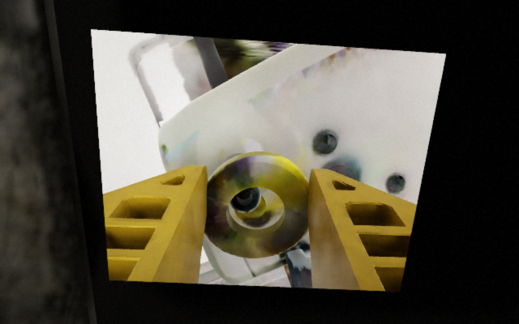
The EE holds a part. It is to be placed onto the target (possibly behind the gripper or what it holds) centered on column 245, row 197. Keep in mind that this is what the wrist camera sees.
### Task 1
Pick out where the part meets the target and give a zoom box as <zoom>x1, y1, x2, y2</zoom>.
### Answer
<zoom>170, 110, 340, 280</zoom>
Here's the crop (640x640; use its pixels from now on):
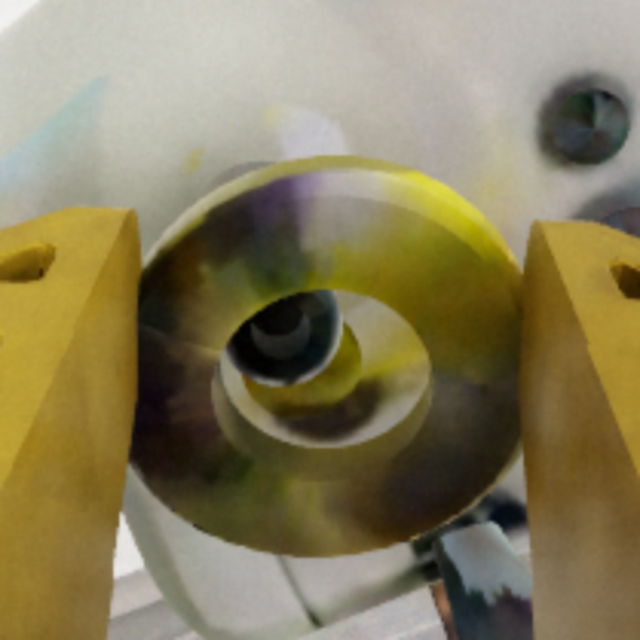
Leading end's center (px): x=320, y=353
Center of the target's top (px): x=282, y=329
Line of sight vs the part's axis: 29 deg
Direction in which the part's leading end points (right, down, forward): [0.01, -0.39, 0.92]
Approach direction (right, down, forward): [-0.11, -0.25, 0.96]
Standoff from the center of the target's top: 7.6 mm
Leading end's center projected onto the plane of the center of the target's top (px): x=312, y=323
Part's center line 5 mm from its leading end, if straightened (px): x=327, y=375

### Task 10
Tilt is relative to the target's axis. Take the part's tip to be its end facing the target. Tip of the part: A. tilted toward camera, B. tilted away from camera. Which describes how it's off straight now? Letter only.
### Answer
A

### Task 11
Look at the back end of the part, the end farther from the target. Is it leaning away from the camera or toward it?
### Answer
Away

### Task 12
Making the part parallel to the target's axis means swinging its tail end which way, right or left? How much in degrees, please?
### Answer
Right, 9 deg

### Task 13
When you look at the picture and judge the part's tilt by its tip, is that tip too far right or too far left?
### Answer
The tip is too far right.
